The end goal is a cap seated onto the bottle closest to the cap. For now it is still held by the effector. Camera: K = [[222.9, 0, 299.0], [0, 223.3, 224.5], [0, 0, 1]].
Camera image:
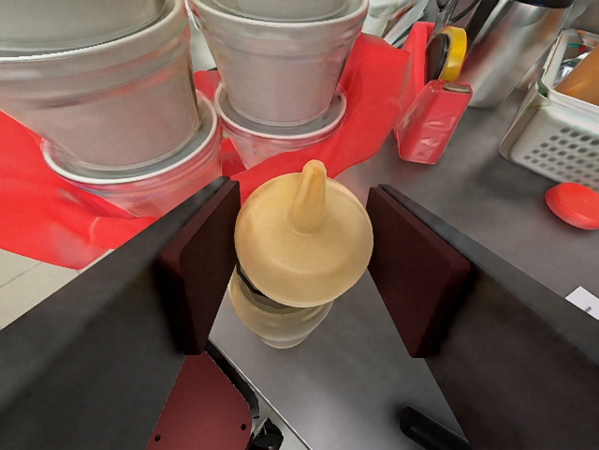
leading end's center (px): (302, 244)
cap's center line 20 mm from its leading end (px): (306, 218)
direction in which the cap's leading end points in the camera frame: [-0.05, 0.43, 0.90]
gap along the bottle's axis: 7 mm
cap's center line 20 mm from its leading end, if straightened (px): (306, 211)
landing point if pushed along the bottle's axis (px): (300, 252)
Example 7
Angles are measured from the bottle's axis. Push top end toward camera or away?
away
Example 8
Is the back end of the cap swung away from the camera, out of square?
No
